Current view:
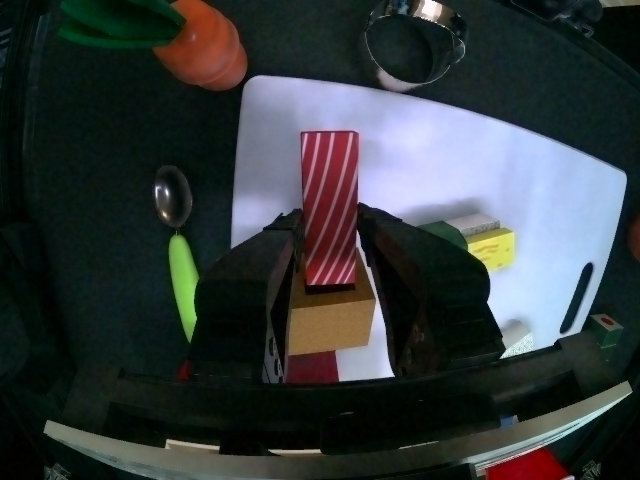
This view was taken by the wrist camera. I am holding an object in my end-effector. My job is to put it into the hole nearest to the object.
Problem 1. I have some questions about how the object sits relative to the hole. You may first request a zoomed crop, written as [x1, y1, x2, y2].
[220, 80, 440, 300]
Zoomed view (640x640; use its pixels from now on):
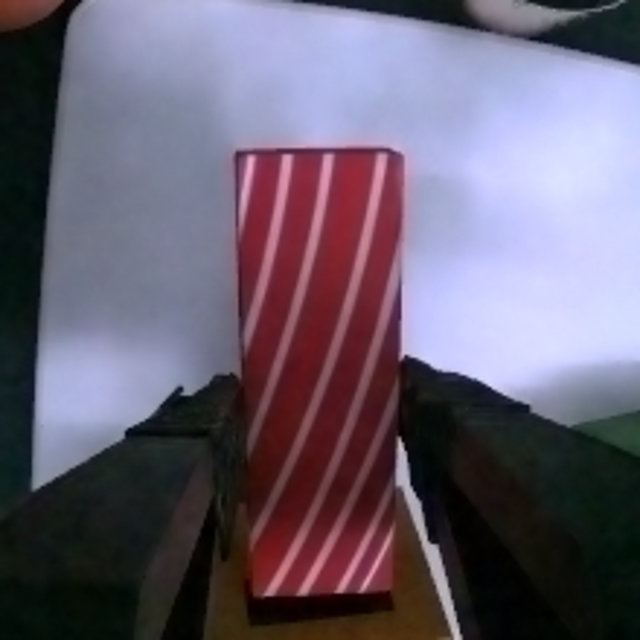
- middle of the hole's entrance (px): (318,594)
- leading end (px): (319,581)
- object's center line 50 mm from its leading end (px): (319,312)
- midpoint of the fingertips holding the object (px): (317,375)
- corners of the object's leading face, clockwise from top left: (248,570), (381,561), (392,591), (252,602)
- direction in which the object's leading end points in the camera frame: [0.01, 0.90, 0.43]
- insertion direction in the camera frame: [0.02, 0.78, 0.63]
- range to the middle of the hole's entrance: 16.4 cm
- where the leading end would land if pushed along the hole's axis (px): (319,591)
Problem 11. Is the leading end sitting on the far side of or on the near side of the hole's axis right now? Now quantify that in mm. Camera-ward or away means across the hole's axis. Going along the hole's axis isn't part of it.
far side, 0.9 mm
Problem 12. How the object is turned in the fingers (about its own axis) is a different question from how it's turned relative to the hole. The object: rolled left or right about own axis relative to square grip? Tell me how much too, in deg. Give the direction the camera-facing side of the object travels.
right, 4°
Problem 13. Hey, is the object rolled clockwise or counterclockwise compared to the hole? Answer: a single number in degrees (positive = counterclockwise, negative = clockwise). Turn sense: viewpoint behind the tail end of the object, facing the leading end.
-1
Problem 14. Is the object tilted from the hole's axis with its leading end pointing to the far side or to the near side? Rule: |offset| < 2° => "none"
near side
